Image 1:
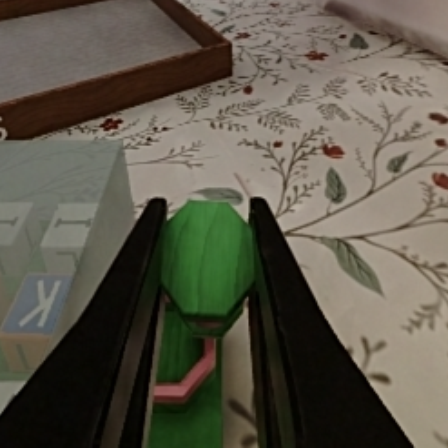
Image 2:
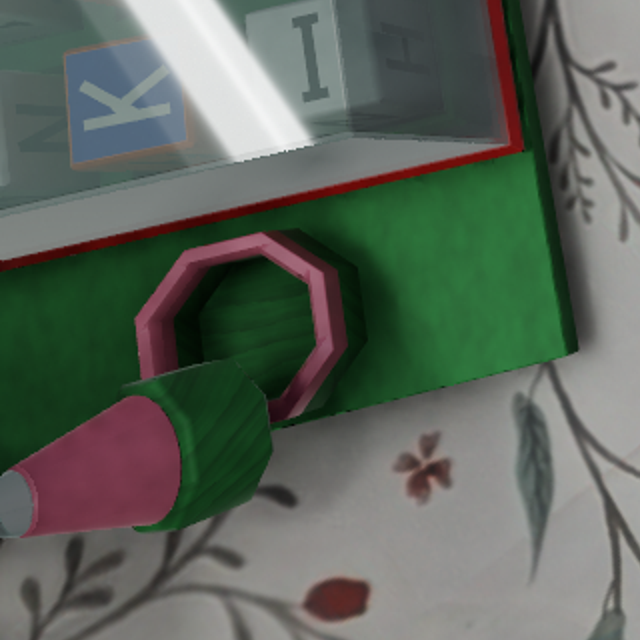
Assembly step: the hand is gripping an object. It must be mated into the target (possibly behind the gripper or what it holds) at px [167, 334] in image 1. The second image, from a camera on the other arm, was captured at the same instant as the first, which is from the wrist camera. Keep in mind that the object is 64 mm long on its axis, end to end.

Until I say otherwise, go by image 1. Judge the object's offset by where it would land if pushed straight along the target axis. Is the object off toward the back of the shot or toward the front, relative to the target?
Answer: Toward the back
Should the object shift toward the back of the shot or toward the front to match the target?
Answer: Toward the front
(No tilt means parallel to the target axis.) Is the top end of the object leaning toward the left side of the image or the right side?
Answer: Left side
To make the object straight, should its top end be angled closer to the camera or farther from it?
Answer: It should be angled farther from the camera.
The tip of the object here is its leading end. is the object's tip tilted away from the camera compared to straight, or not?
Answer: yes
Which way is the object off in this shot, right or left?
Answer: It's off to the right.
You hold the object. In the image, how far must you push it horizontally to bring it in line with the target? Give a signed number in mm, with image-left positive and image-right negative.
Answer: +15.3 mm
